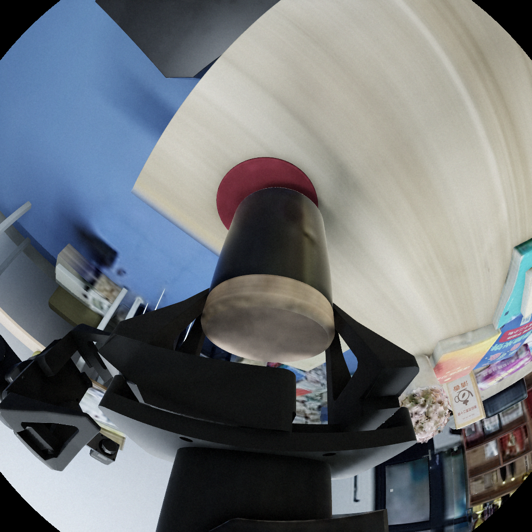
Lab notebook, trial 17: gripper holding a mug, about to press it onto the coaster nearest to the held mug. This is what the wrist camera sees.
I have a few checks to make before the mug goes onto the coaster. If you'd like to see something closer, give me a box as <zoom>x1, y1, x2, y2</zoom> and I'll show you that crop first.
<zoom>140, 70, 420, 350</zoom>
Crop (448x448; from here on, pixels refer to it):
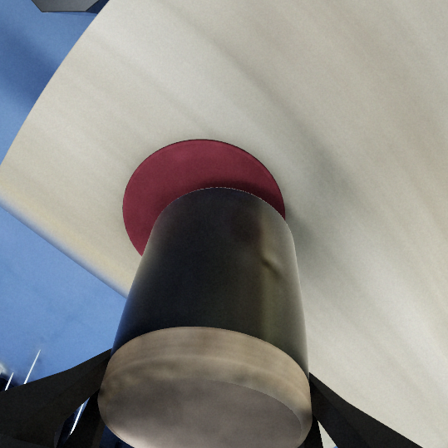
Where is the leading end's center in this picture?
(221, 252)
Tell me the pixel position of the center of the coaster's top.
(203, 219)
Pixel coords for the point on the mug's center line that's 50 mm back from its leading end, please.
(214, 320)
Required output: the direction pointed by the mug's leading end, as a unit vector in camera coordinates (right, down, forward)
[0.10, -0.72, 0.69]
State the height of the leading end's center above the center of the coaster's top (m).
0.0159 m
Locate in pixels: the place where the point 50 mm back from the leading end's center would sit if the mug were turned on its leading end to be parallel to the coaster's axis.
(215, 313)
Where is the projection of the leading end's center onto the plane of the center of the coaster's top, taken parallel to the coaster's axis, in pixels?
(223, 238)
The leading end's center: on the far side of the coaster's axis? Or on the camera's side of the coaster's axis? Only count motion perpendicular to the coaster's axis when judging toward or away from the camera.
Far side
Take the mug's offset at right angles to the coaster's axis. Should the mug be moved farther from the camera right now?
No
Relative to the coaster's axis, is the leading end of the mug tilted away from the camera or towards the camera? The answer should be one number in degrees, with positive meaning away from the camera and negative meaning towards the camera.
-5.2
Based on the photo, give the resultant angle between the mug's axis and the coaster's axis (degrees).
5.2°
